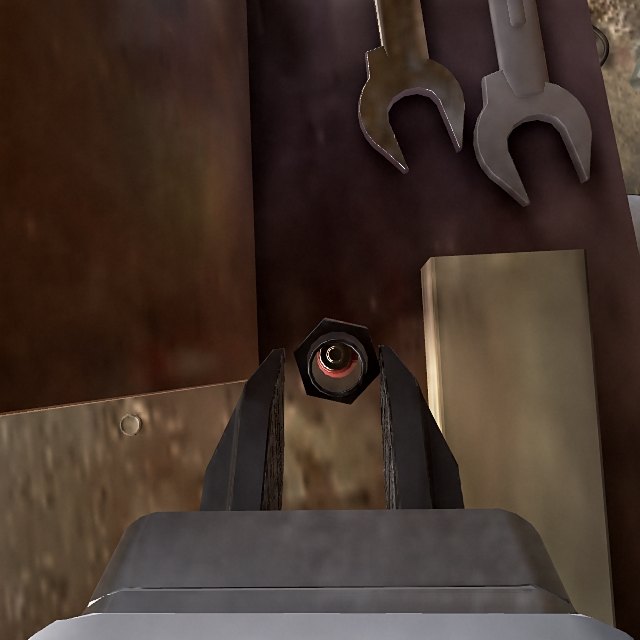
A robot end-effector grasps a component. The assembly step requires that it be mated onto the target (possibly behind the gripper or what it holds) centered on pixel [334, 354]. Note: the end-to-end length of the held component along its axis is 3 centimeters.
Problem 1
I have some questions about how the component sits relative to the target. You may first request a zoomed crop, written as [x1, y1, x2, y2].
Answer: [270, 270, 410, 410]
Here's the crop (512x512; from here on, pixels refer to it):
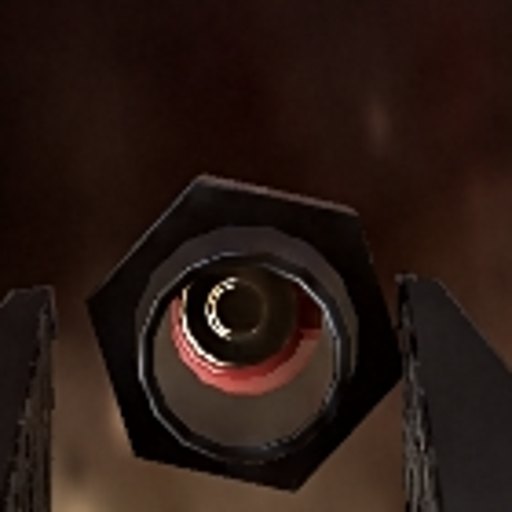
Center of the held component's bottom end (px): [246, 317]
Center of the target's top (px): [237, 309]
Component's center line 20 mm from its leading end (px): [245, 342]
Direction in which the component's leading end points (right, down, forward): [0.04, -0.03, 1.00]
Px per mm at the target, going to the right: 11.1

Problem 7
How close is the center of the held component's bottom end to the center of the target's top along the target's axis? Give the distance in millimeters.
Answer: Hard to tell when looking along the axis: about 3 to 23 mm. A look from the side would help.
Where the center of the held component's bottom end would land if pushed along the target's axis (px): [250, 316]
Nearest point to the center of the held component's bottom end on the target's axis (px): [232, 309]

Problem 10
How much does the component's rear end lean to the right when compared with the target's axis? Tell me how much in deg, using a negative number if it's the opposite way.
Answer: 1

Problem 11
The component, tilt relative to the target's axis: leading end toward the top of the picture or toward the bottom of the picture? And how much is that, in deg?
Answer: Up, 5 degrees

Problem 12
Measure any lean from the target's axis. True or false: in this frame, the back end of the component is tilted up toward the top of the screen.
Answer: False

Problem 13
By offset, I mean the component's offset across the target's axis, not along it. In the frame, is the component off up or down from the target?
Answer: down

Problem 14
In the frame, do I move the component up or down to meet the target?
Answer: up

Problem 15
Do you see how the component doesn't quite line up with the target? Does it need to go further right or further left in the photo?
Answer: It needs to go further left.

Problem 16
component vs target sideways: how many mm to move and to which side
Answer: 1.2 mm, left
